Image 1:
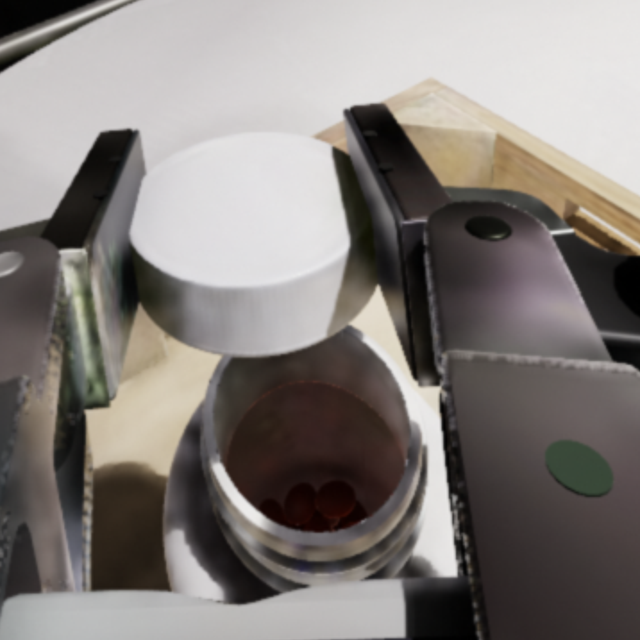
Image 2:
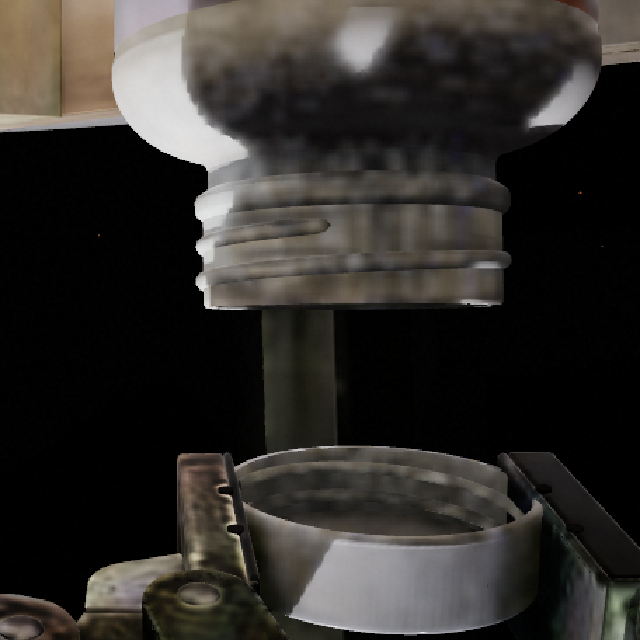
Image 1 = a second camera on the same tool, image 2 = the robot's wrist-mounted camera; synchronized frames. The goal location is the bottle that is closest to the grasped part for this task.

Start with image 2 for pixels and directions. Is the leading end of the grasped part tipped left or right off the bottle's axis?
right

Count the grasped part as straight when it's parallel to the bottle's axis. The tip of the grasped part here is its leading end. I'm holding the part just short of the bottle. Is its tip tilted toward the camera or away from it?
Toward the camera.

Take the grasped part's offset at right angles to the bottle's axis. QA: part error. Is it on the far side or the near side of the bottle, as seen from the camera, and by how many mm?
Far side, 12.3 mm

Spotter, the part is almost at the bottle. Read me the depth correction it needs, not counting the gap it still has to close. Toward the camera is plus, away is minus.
+12.3 mm
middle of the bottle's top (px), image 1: (307, 411)
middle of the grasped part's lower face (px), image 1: (255, 254)
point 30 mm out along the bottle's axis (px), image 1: (293, 281)
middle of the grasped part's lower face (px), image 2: (378, 486)
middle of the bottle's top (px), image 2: (350, 306)
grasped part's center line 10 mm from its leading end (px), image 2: (376, 561)
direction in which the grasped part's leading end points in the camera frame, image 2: [-0.01, -0.99, -0.15]
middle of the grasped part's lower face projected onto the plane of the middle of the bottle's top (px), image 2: (376, 308)
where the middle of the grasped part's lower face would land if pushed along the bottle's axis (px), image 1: (268, 345)

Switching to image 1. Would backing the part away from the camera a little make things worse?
Yes

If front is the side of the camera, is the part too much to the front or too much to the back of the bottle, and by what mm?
Too much to the back, 11.6 mm.
